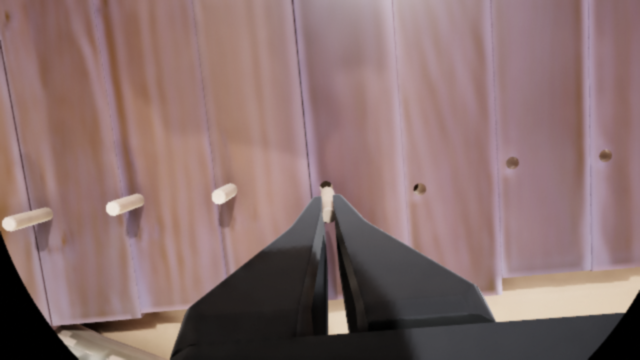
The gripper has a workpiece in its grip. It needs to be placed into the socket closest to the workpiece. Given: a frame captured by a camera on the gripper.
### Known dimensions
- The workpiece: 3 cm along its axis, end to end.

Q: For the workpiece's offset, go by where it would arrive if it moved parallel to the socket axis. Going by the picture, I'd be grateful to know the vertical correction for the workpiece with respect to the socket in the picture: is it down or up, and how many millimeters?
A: Up, 1.7 mm

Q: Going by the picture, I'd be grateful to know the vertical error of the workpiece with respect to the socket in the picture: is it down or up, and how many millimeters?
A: Down, 1.7 mm

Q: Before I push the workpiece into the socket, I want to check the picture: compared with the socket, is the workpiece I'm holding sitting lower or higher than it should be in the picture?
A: lower

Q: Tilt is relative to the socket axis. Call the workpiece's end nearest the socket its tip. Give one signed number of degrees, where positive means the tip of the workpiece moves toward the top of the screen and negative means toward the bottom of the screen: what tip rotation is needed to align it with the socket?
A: -6.6
